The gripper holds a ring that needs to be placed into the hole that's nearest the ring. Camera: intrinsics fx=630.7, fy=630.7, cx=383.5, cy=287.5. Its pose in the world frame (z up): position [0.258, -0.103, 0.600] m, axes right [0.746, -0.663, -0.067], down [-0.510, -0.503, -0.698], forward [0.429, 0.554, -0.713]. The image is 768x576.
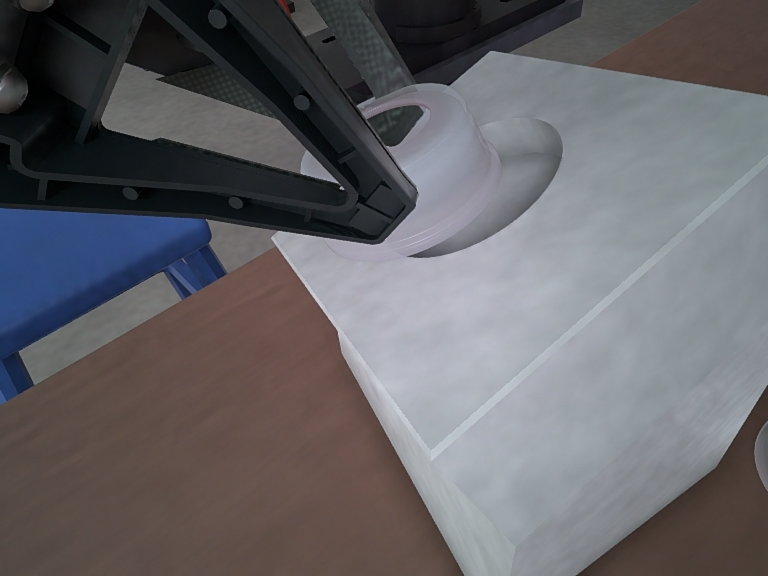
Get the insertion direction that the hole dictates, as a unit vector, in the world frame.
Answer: [0.30, -0.36, -0.88]
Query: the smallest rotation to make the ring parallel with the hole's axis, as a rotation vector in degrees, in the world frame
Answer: [-6, -6, 1]
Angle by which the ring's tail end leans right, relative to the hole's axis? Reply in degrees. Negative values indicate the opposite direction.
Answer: 8
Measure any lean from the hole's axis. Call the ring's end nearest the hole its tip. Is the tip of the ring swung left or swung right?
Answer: It's swung left.
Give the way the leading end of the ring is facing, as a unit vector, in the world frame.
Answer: [0.19, -0.28, -0.94]
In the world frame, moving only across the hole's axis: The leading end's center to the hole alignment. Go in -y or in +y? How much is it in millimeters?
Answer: -y, 5.3 mm
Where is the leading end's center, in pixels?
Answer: (409, 197)
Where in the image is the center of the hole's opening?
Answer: (465, 183)
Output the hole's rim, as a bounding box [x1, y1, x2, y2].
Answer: [381, 117, 562, 257]
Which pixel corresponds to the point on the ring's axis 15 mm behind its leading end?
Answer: (384, 143)
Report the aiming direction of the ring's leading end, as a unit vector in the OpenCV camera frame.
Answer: [0.39, 0.70, 0.60]
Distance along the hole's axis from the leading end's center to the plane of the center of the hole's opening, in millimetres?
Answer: 4.9 mm
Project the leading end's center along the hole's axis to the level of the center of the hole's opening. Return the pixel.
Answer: (419, 212)
